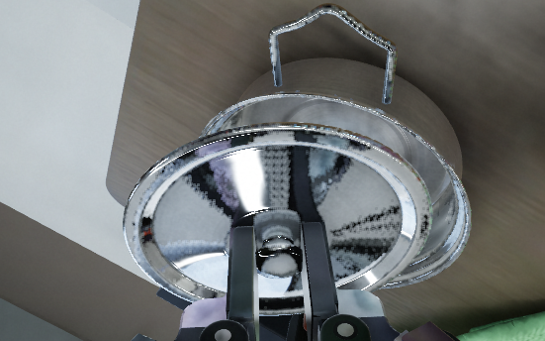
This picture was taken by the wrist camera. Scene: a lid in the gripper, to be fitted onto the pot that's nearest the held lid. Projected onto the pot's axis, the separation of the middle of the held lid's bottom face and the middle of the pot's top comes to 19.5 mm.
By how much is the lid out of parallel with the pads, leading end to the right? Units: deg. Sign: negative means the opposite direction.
0

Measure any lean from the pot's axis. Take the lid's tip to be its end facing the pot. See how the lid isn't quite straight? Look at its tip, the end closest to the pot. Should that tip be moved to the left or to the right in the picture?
Right

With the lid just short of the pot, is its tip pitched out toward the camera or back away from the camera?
Back away from the camera

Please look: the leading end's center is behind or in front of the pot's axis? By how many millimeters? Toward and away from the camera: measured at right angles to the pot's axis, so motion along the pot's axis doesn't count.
in front, 3.8 mm
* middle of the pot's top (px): (321, 208)
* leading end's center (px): (277, 233)
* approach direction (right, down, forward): [0.34, -0.73, 0.59]
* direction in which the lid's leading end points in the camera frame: [-0.03, -0.75, 0.66]
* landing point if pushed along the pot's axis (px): (295, 191)
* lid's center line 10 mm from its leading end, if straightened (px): (267, 258)
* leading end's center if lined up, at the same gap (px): (305, 251)
